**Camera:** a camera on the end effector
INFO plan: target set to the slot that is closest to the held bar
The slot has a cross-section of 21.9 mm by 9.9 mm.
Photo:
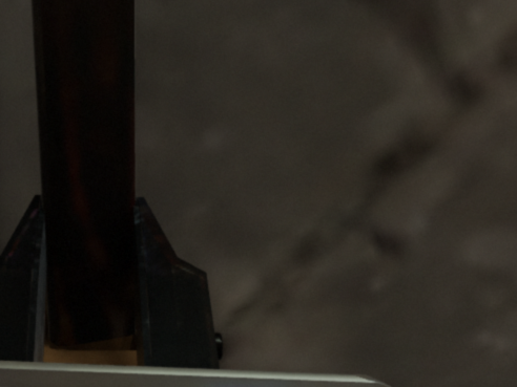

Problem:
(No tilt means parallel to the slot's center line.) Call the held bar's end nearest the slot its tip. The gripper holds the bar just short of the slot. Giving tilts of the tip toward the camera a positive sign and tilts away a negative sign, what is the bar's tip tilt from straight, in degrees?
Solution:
-3°
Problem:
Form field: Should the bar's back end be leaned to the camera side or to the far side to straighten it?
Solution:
The back end should be leaned 3° to the far side.
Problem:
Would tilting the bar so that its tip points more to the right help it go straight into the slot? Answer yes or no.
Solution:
no
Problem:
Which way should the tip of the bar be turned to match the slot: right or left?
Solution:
Left
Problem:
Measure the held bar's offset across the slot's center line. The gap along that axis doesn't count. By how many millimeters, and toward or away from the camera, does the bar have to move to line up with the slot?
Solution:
2.5 mm away from the camera.
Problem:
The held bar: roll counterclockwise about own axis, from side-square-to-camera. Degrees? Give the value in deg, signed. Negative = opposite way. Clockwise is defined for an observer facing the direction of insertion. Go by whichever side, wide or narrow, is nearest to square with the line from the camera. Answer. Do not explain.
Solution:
16
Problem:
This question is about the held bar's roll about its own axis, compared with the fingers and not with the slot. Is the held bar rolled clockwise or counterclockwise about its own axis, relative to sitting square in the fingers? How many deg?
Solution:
17° counterclockwise
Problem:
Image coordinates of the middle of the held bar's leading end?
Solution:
(92, 333)
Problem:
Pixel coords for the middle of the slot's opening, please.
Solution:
(97, 340)
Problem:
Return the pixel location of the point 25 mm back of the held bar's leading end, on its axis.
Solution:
(90, 231)
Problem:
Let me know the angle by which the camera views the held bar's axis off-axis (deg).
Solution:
61
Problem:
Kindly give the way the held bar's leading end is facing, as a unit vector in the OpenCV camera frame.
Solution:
[0.02, 0.88, 0.47]
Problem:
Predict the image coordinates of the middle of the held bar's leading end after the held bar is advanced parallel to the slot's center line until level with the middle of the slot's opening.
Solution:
(90, 343)
